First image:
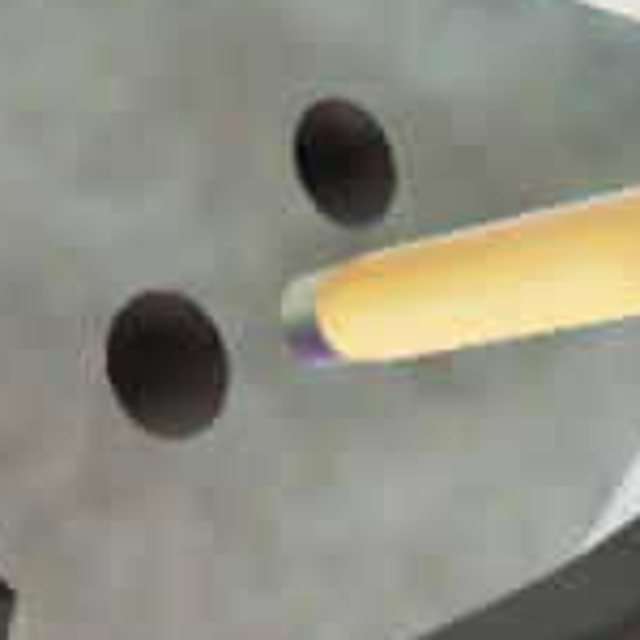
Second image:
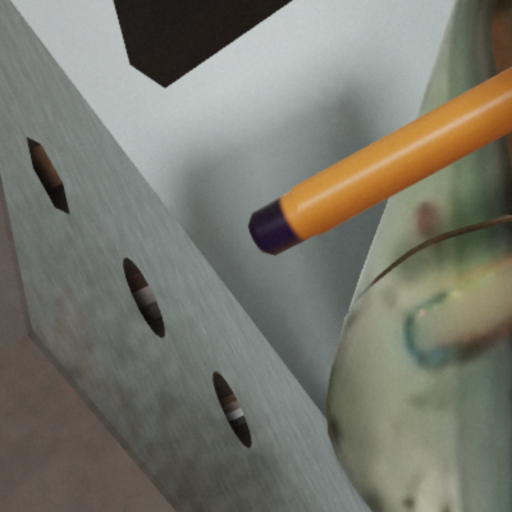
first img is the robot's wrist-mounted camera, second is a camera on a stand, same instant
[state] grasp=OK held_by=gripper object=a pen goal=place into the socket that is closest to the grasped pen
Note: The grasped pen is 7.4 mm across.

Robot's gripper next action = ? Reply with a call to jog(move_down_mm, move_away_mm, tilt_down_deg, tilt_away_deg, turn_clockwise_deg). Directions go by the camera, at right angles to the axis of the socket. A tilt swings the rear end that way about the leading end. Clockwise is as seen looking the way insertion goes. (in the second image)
jog(0.7, 0.4, 3, 5, 0)
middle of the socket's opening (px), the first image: [169, 364]
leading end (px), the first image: [306, 321]
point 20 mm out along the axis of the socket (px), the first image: [334, 310]
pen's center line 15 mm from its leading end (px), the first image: [440, 293]
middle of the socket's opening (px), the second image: [144, 297]
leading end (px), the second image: [257, 238]
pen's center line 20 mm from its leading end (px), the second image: [385, 168]
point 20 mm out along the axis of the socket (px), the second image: [275, 235]
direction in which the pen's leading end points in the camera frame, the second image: [-0.83, 0.45, 0.33]
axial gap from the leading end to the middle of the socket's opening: 0.0176 m
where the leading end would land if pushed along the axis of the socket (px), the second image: [141, 293]
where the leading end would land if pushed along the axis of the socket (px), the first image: [161, 368]
